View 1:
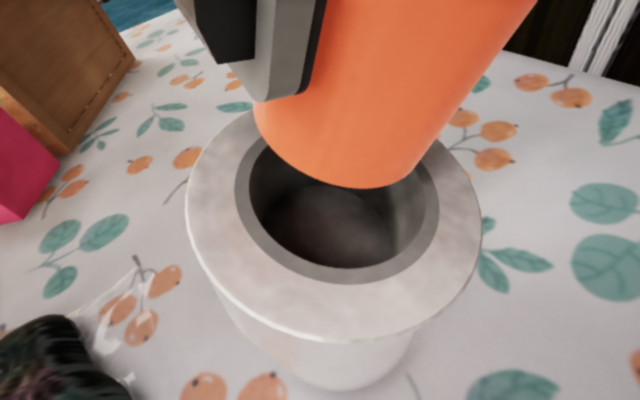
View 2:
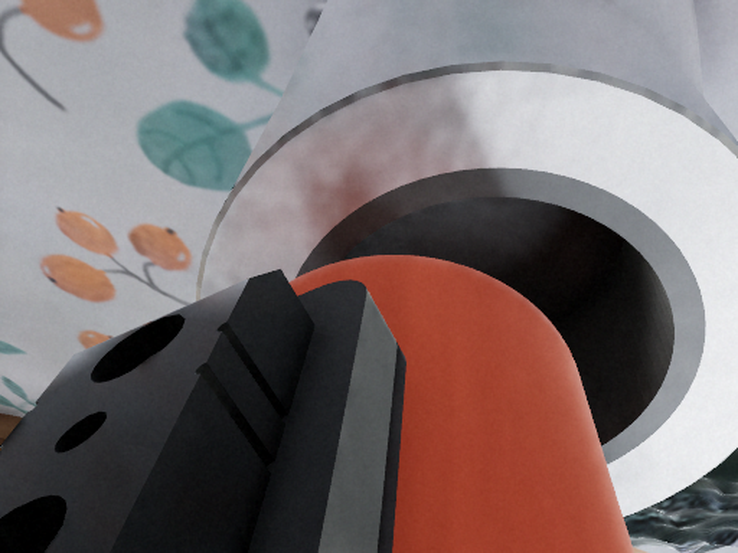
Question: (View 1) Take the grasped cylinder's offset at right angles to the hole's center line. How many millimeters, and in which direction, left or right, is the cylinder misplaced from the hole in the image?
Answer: 3.5 mm, left
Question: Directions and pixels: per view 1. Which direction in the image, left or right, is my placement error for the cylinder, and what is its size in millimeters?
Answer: Left, 3.5 mm
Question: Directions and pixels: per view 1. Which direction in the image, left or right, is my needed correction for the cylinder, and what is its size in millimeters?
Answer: Right, 3.5 mm
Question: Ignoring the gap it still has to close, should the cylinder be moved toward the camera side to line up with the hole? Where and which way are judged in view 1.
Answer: Yes
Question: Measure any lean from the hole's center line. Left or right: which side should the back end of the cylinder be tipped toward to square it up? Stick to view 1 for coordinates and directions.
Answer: Left
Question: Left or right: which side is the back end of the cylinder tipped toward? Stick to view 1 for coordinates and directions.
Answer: Right
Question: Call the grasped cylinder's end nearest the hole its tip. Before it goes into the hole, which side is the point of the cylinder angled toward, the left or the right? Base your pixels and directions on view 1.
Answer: It's angled toward the left.
